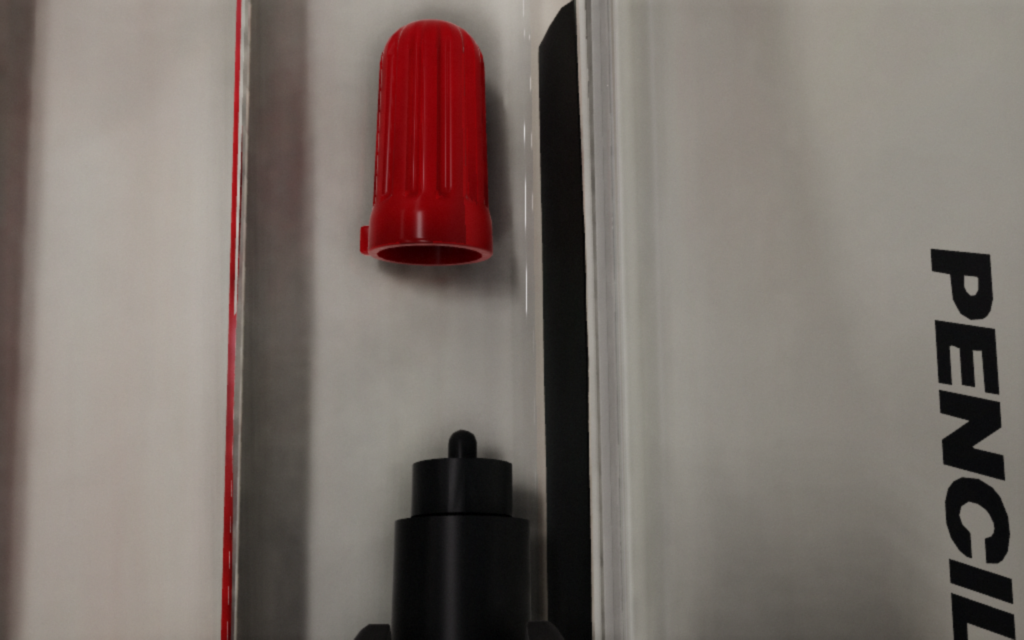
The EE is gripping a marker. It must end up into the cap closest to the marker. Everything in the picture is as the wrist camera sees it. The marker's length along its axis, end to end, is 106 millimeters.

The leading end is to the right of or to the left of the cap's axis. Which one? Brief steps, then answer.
Leading end at (462, 429), cap at (429, 255)
Gap along the axis ≈ 24.9 mm
Pushed straight in, it lands at (463, 252)
Its miss has a component of 33.7 px to the right
Scale that way ≈ 7.01 px/mm
Offset = 33.7 / 7.01 = 4.8 mm
Answer: right

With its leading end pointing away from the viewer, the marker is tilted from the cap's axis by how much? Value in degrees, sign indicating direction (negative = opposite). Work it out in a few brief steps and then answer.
If it were straight, the marker would be seen about 91° from end-on
It's seen about 79° from end-on
Its back end leans 91 - 79 = 12° toward the viewer, so its leading end points away from the viewer
Answer: 12

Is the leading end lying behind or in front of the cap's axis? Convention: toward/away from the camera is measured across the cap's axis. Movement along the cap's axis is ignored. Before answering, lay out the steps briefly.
Leading end at (462, 429), cap at (429, 255)
Gap along the axis ≈ 24.9 mm
Pushed straight in, it lands at (463, 252)
Its miss has a component of 3.0 px toward the viewer
Scale that way ≈ 1.28 px/mm
Offset = 3.0 / 1.28 = 2.3 mm
Answer: in front
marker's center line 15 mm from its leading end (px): (461, 540)
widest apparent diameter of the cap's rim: 105 px
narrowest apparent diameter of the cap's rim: 19 px
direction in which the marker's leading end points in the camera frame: [-0.01, -0.95, 0.31]
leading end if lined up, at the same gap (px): (428, 429)
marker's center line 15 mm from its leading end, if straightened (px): (462, 540)
